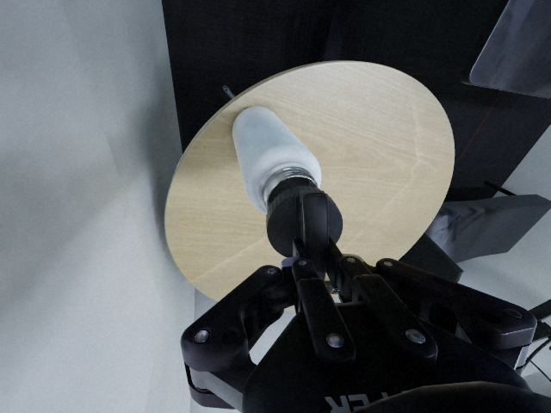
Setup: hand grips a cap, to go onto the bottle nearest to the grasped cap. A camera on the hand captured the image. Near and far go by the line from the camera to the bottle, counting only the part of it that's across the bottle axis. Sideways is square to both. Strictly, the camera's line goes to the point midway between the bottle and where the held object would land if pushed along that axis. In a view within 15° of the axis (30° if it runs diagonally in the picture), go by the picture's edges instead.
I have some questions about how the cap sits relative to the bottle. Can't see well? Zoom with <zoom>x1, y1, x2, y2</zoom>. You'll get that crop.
<zoom>230, 140, 400, 310</zoom>
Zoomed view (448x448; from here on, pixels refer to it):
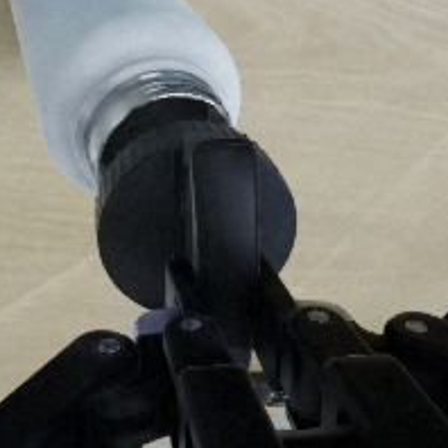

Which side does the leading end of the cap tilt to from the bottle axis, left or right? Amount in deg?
Right, 4 deg

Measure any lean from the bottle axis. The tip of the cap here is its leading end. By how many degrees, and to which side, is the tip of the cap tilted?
4° to the right

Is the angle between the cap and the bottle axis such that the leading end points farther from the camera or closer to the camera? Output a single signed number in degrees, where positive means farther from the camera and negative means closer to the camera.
+15

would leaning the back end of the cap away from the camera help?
yes

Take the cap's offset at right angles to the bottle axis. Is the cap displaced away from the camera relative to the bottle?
Yes

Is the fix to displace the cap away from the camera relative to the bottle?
No

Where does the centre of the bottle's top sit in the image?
[167, 159]

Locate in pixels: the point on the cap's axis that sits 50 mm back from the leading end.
[216, 287]

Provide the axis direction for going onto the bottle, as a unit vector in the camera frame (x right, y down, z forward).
[-0.23, -0.57, 0.79]

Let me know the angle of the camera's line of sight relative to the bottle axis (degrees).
38 deg

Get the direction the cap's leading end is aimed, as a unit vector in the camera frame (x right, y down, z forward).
[-0.06, -0.41, 0.91]

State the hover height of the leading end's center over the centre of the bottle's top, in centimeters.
2.04 cm
